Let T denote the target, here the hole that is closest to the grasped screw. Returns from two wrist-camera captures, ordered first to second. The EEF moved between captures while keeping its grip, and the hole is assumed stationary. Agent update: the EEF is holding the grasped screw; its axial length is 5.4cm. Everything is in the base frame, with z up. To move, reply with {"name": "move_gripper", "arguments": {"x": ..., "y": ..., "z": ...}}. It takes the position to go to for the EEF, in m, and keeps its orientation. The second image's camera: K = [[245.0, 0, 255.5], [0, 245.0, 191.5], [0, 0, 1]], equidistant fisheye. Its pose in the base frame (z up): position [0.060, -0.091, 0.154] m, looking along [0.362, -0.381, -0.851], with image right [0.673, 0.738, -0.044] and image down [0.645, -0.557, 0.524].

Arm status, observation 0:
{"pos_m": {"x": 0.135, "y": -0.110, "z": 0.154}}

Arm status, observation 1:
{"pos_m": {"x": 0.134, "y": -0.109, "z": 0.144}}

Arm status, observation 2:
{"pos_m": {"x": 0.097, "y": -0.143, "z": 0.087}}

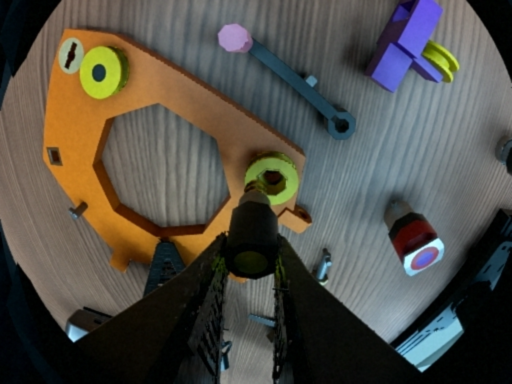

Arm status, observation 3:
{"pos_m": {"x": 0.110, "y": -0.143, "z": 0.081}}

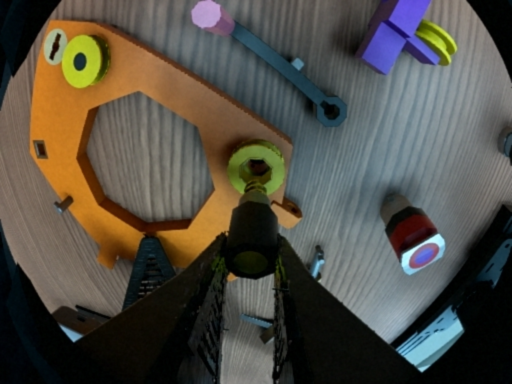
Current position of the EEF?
{"x": 0.110, "y": -0.143, "z": 0.081}
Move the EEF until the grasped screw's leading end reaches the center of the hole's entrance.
{"name": "move_gripper", "arguments": {"x": 0.107, "y": -0.141, "z": 0.069}}
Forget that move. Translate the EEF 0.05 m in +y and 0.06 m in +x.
{"name": "move_gripper", "arguments": {"x": 0.170, "y": -0.093, "z": 0.081}}
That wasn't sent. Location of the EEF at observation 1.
{"x": 0.134, "y": -0.109, "z": 0.144}
